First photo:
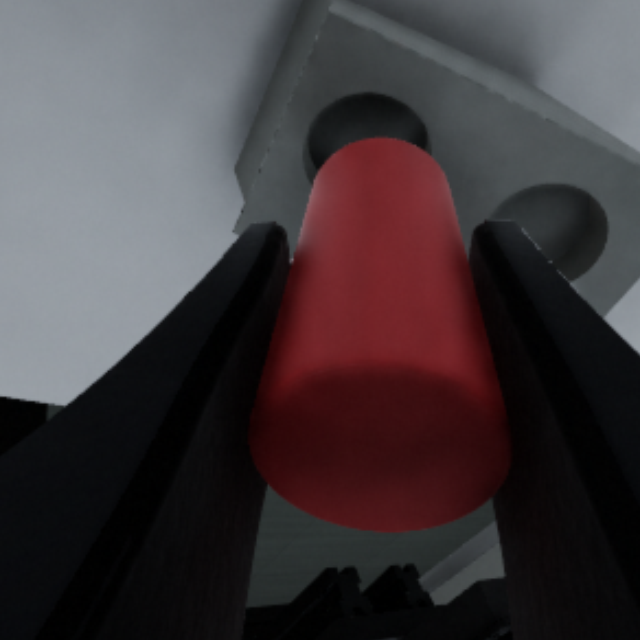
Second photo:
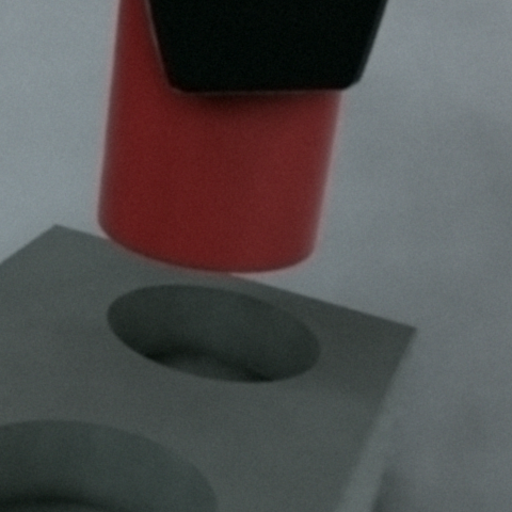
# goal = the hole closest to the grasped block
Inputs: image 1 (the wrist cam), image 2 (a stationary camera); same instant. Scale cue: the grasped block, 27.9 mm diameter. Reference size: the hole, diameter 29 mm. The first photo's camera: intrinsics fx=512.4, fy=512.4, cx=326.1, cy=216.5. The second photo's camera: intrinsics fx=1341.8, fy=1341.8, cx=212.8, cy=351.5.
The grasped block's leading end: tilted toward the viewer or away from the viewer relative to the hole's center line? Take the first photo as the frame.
Toward
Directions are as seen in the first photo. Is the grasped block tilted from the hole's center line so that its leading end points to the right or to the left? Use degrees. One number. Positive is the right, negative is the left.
1
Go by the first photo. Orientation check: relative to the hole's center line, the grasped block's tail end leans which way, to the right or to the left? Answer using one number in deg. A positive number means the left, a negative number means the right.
1
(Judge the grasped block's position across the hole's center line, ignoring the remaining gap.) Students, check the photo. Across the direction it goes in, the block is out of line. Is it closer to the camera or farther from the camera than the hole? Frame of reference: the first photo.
Farther
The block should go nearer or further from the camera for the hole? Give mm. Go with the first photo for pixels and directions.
Nearer, 4 mm.
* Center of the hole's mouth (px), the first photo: (366, 157)
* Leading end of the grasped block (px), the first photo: (379, 201)
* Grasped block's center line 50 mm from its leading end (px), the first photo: (377, 395)
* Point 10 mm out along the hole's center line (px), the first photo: (366, 173)
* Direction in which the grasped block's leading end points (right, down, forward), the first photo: [0.10, -0.48, 0.87]
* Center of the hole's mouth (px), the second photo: (214, 330)
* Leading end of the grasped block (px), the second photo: (206, 233)
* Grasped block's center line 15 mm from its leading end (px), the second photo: (222, 117)
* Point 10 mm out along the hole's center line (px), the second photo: (228, 261)
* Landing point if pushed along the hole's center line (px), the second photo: (186, 336)
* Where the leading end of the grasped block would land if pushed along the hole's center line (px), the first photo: (378, 174)
